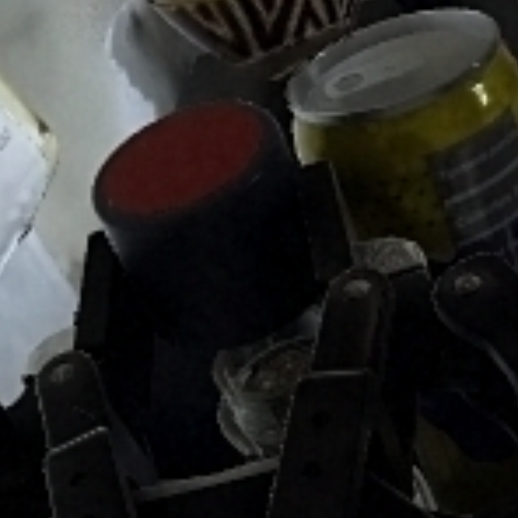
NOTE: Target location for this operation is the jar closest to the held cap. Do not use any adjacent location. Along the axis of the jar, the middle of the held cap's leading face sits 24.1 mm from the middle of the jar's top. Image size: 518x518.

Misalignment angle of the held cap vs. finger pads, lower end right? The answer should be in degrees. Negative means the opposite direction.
0
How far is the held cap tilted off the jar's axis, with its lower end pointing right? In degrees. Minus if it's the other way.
0
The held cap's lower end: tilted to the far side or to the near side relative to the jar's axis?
Far side
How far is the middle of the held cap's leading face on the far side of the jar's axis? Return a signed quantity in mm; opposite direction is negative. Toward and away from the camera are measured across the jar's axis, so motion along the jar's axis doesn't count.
-2.8
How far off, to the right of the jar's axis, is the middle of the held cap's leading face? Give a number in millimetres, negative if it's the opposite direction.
-0.8
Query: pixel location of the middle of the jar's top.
(277, 350)
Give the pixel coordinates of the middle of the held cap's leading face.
(238, 276)
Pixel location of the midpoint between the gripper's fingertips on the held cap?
(223, 226)
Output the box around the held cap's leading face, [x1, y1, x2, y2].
[145, 210, 334, 352]
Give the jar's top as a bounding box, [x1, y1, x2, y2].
[212, 305, 343, 399]
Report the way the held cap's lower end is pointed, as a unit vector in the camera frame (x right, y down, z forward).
[0.35, 0.71, 0.61]
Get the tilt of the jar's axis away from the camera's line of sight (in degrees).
55
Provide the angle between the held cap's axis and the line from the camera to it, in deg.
52
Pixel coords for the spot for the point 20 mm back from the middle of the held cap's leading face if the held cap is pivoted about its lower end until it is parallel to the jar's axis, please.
(202, 202)
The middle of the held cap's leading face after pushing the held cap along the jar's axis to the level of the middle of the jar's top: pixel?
(277, 357)
